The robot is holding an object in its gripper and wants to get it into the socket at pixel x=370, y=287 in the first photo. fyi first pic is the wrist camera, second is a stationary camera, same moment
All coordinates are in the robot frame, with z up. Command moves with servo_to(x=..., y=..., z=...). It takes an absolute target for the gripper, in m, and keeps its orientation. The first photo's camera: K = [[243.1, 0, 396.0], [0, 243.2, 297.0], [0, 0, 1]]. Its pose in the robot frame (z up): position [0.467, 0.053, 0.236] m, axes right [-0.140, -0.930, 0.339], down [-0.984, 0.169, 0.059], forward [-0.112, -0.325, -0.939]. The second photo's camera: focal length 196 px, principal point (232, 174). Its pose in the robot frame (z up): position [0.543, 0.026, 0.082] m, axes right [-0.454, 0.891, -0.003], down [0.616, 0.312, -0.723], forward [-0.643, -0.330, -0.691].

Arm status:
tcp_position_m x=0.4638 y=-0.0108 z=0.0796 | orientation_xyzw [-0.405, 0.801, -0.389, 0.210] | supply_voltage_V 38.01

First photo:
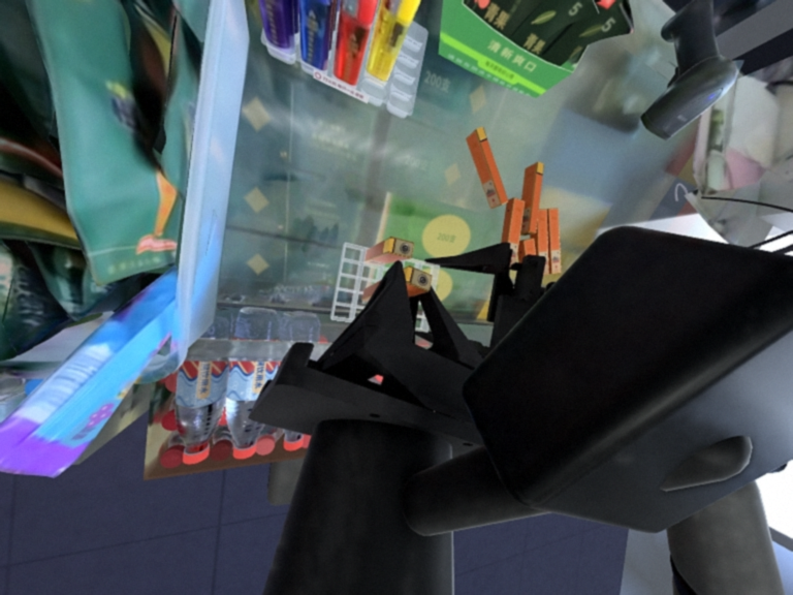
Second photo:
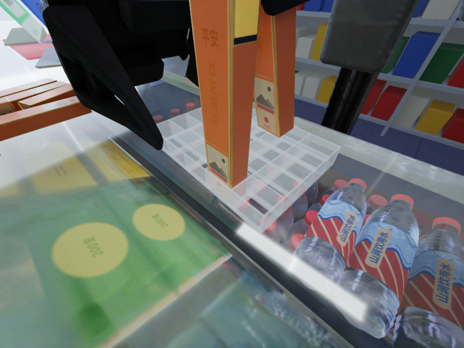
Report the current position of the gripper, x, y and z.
x=0.4638 y=-0.0108 z=0.0796
